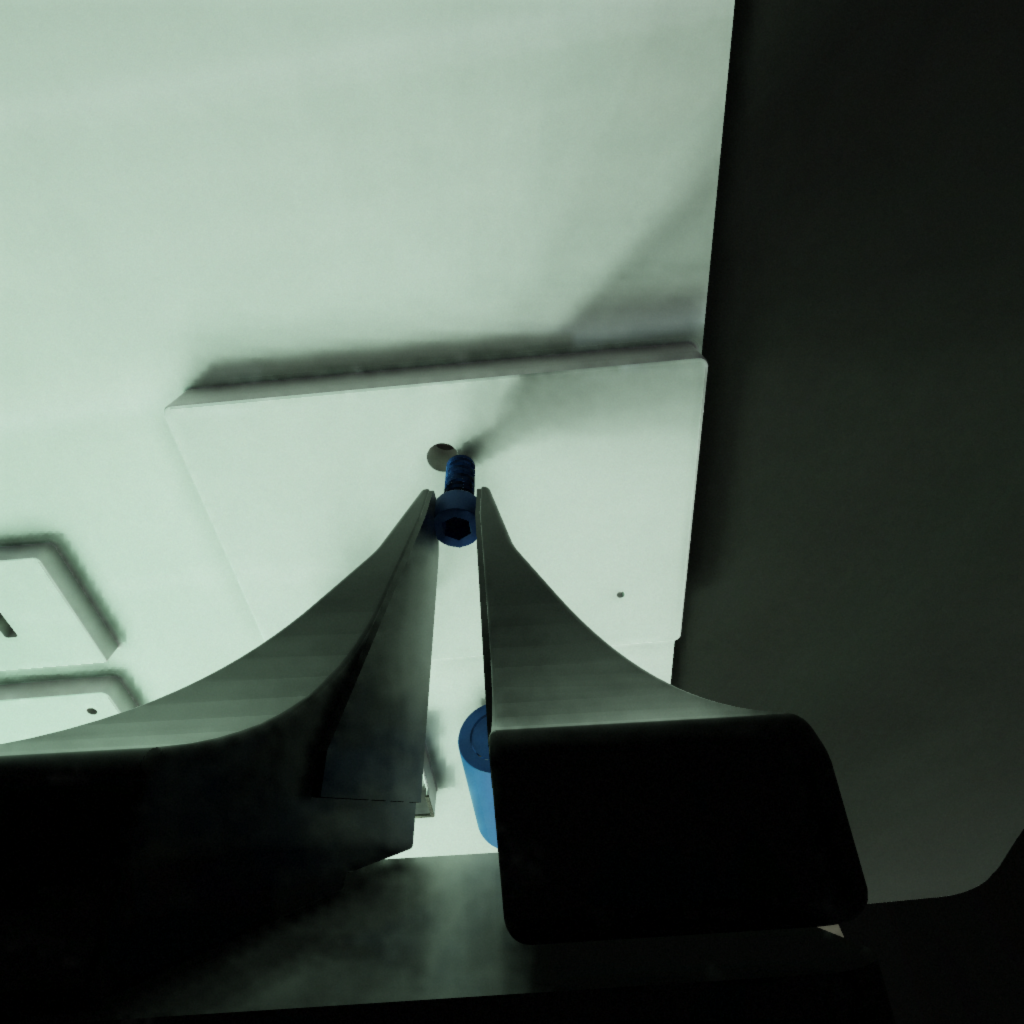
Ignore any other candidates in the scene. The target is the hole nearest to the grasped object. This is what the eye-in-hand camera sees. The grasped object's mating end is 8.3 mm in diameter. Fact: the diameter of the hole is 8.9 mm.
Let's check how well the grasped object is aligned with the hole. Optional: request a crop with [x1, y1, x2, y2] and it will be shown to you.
[390, 420, 500, 530]
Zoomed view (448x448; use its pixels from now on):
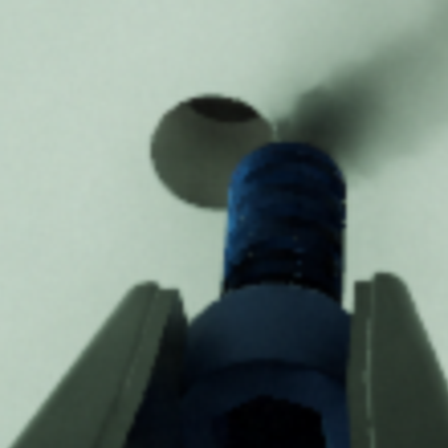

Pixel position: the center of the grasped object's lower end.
(287, 185)

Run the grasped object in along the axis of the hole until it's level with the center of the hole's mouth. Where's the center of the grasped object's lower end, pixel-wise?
(290, 165)

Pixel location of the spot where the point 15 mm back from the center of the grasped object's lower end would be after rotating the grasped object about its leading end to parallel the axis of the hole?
(276, 293)

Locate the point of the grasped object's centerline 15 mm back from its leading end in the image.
(278, 311)

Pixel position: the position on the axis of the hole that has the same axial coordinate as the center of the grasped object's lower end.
(211, 174)

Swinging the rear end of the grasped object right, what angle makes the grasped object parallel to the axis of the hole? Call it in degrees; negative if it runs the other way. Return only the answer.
-1

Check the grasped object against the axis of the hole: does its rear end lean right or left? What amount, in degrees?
1° right

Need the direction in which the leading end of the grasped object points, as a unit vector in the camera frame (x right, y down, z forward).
[-0.03, -0.61, 0.79]

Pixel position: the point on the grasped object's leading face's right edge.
(346, 193)

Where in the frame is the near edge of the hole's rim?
(222, 97)

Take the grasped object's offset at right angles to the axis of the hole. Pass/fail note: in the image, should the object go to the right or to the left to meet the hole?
To the left

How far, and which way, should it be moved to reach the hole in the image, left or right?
5.4 mm left

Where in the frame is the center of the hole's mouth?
(215, 153)

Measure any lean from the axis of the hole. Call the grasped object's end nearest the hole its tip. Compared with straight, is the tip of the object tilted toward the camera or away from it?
The tip is tilted 5° toward the camera.

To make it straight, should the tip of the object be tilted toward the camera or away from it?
The tip should be tilted 5° away from the camera.

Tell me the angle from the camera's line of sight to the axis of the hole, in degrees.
28
